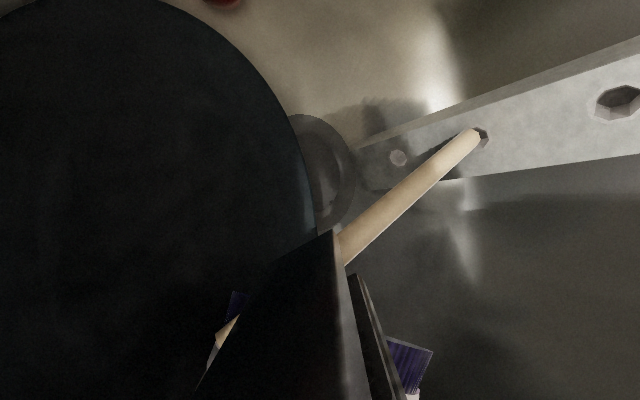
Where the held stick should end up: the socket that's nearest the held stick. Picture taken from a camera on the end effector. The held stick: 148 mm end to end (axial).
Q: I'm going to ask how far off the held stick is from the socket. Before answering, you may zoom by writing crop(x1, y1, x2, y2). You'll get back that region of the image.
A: crop(420, 90, 520, 190)
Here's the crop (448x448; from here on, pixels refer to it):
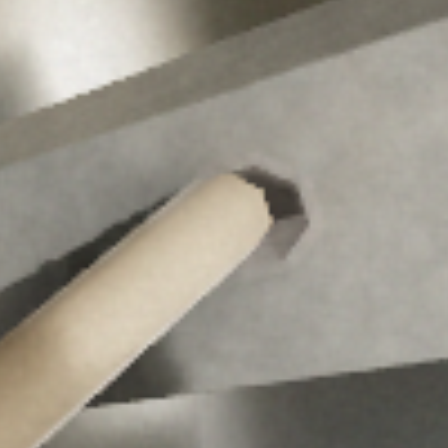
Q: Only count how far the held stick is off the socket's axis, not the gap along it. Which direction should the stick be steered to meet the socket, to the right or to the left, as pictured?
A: It should be steered to the right.
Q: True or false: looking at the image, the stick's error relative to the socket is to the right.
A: False
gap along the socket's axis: 2 mm
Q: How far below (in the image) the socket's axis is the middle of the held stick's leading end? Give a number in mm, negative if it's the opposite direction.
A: 0
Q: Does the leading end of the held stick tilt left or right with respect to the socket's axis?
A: right
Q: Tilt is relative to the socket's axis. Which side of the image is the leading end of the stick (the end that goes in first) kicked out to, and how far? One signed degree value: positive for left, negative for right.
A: -7°
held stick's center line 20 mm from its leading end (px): (138, 289)
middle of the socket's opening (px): (245, 219)
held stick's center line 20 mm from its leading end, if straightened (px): (163, 285)
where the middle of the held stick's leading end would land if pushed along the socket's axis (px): (227, 210)
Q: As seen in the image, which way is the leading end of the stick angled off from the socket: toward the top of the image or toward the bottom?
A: top
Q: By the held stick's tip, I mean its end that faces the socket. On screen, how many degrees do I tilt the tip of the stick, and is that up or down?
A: 5°, down
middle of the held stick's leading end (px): (223, 216)
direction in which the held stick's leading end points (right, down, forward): [0.74, -0.53, 0.42]
